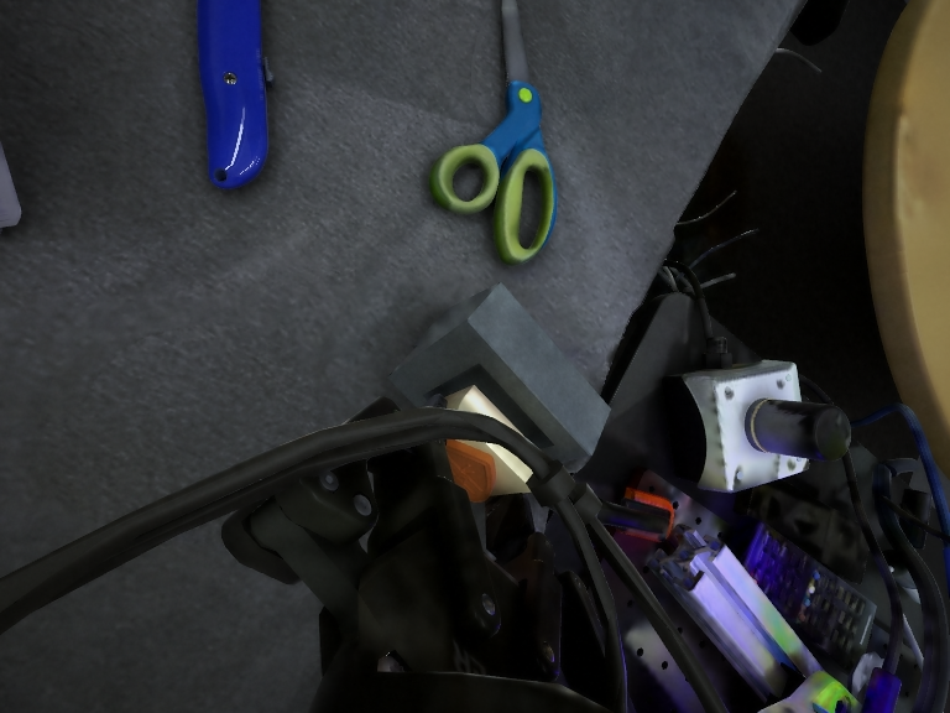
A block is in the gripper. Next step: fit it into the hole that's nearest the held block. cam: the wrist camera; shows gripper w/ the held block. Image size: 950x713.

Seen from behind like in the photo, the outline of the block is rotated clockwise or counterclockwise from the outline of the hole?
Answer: clockwise
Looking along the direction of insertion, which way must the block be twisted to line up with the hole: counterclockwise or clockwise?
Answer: counterclockwise
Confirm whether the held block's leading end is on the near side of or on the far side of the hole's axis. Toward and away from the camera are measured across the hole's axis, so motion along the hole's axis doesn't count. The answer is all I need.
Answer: Far side
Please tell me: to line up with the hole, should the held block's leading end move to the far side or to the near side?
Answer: Near side
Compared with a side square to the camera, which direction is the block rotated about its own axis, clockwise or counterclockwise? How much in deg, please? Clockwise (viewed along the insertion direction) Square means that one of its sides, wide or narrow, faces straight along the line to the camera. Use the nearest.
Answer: 27° clockwise
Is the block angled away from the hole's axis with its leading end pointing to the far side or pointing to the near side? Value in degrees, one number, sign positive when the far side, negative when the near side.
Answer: 0
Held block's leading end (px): (477, 433)
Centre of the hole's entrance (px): (484, 418)
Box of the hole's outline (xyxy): [422, 362, 555, 463]
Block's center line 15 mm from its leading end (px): (463, 458)
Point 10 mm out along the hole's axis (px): (474, 433)
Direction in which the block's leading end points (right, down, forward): [0.42, -0.64, 0.64]
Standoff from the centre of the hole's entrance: 0.0071 m
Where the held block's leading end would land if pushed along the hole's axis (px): (483, 423)
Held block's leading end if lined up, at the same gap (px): (477, 428)
